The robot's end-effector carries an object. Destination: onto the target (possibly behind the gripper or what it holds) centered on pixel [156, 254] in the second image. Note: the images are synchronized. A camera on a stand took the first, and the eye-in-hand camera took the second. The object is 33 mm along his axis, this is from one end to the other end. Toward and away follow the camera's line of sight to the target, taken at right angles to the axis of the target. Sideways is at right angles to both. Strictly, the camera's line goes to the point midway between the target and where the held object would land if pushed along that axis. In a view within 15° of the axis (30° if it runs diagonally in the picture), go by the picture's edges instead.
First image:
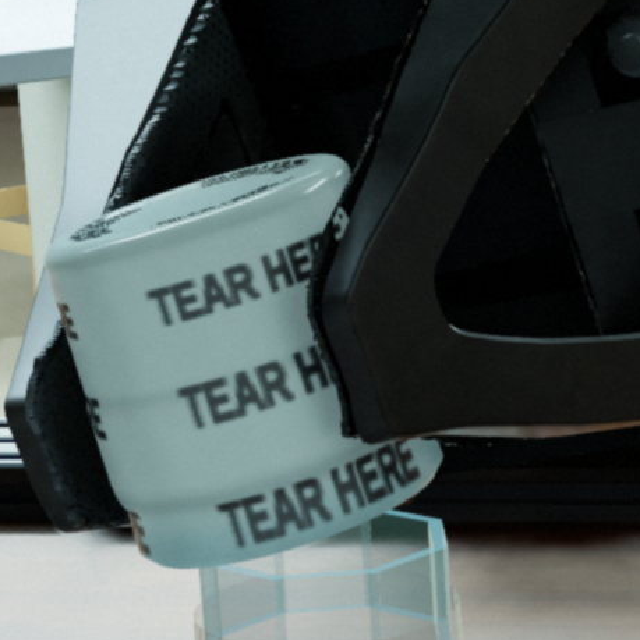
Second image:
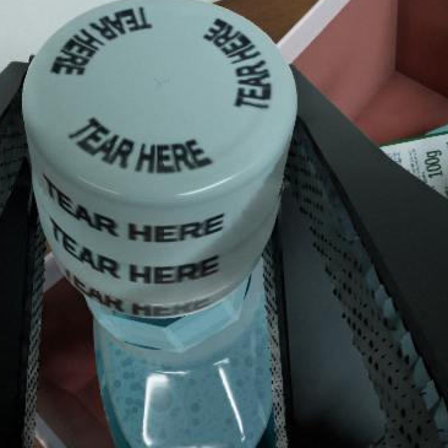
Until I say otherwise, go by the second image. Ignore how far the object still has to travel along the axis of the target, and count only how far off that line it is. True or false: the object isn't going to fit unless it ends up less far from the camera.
True

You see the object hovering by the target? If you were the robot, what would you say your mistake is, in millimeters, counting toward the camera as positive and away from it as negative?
-2.7 mm

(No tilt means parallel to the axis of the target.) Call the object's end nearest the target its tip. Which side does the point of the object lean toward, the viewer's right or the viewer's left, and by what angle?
The viewer's left, 14°

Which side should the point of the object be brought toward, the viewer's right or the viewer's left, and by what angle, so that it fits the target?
The viewer's right, 14°

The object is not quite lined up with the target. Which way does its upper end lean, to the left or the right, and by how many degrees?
To the right, 14°

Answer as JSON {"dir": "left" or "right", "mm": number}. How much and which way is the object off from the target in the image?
{"dir": "right", "mm": 2.5}
